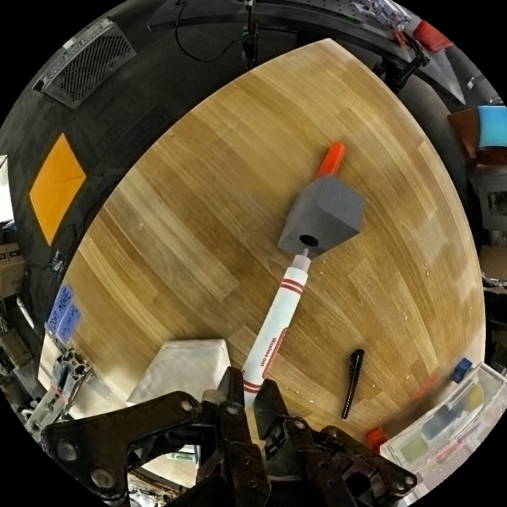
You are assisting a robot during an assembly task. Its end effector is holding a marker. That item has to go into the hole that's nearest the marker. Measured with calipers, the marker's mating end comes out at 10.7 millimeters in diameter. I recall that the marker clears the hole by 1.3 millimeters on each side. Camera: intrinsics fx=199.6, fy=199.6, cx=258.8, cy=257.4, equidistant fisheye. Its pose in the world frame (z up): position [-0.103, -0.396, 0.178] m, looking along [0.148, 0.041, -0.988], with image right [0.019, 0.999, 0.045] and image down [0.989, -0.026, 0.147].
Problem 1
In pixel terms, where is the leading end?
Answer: (306, 248)
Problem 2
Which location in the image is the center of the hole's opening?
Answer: (309, 240)
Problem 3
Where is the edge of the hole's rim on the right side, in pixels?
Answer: (318, 244)
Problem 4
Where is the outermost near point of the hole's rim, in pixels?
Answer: (310, 235)
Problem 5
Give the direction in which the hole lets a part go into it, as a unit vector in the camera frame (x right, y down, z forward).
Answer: [0.40, -0.86, 0.33]
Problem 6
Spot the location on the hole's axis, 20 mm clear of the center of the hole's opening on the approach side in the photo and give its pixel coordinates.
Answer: (299, 267)
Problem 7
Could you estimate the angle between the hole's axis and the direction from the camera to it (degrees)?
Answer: 61°
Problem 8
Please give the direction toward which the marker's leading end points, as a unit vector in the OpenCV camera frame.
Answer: [0.40, -0.87, 0.27]
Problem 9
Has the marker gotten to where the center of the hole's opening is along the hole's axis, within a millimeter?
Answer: No
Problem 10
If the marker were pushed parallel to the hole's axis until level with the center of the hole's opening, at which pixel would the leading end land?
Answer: (308, 243)
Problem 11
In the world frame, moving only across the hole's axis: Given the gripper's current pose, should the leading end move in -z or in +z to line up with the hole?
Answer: +z
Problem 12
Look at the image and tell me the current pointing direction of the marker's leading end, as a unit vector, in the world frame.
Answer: [-0.82, 0.44, -0.38]
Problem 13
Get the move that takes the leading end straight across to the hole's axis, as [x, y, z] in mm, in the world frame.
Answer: [-1.7, -0.6, 2.5]
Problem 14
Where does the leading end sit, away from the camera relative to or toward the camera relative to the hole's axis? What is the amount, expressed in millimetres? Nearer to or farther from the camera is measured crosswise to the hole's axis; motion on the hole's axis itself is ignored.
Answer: Away, 3.1 mm
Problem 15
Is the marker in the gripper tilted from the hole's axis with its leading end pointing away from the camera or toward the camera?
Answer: Toward
